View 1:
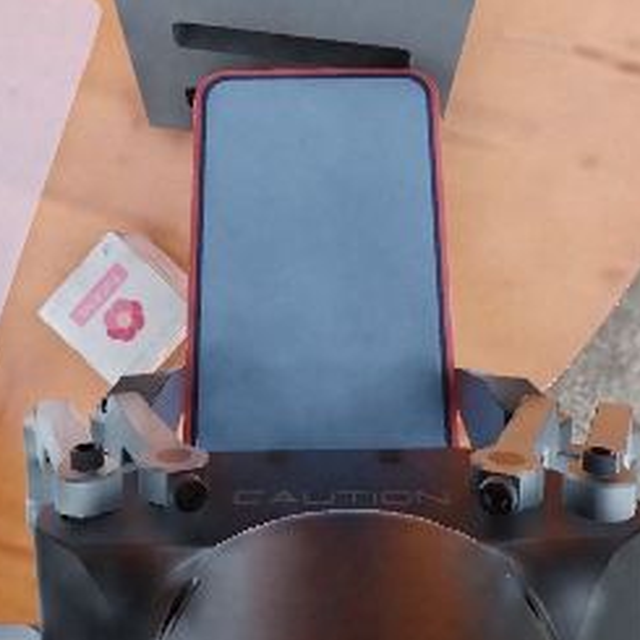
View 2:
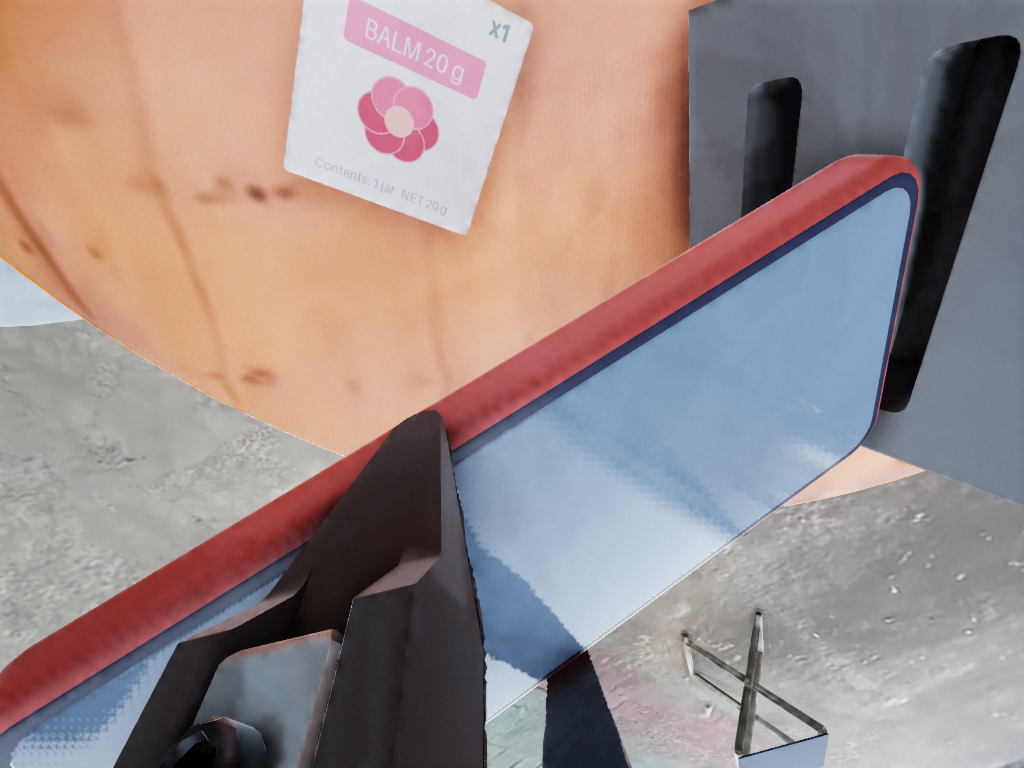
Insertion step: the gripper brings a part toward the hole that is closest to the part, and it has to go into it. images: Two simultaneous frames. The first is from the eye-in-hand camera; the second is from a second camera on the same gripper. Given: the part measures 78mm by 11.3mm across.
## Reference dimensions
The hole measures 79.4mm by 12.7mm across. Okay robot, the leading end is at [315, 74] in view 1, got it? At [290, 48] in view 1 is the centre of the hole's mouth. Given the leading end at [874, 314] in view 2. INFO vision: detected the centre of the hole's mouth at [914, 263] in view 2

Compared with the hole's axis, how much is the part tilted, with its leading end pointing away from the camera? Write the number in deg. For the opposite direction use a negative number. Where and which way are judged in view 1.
-10

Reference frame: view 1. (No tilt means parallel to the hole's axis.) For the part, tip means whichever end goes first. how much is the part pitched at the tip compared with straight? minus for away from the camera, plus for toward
+10°

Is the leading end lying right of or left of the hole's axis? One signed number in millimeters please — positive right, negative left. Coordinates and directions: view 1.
10

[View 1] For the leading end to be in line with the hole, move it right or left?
Left

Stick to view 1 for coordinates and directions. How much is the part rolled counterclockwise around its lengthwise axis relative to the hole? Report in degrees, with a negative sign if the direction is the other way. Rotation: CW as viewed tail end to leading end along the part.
-1

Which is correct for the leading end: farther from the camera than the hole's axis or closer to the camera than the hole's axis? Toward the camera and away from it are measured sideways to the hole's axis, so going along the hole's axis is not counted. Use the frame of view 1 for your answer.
Farther
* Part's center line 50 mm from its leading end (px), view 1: [317, 221]
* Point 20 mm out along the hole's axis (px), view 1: [279, 96]
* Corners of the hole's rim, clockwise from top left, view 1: [170, 20], [413, 49], [408, 75], [175, 46]
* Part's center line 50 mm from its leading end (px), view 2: [704, 430]
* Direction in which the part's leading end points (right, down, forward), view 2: [0.84, -0.52, 0.14]
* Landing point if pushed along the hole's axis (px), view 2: [889, 302]
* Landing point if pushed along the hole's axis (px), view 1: [318, 56]
